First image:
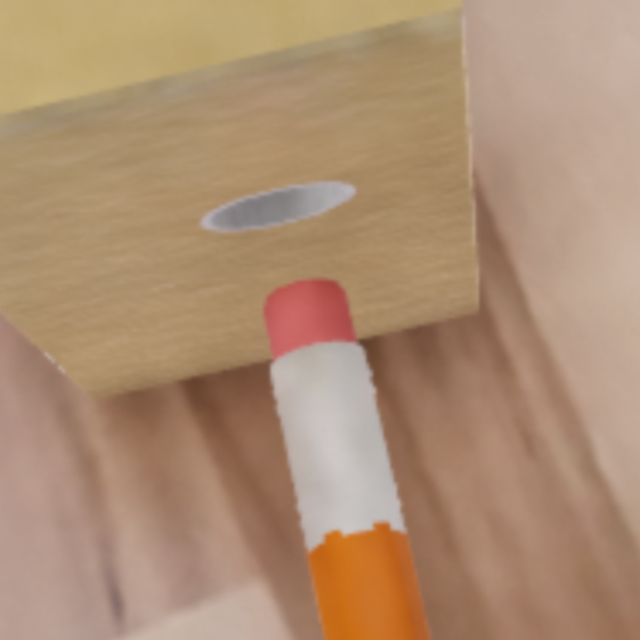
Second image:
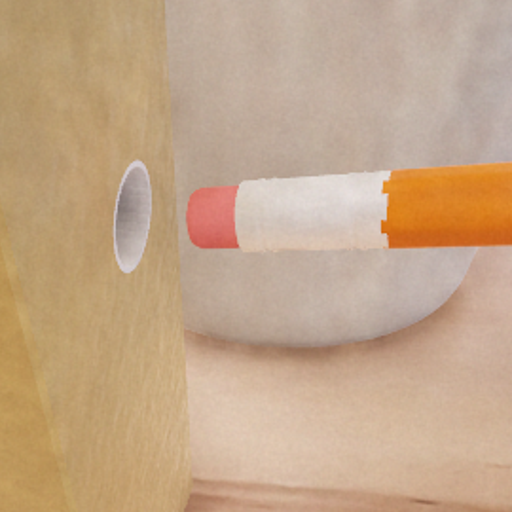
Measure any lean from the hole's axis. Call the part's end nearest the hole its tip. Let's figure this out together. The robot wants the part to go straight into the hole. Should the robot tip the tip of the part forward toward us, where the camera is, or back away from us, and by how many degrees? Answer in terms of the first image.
Forward toward us, 10 degrees.

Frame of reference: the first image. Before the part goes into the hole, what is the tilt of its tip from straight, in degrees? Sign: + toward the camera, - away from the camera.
-10°
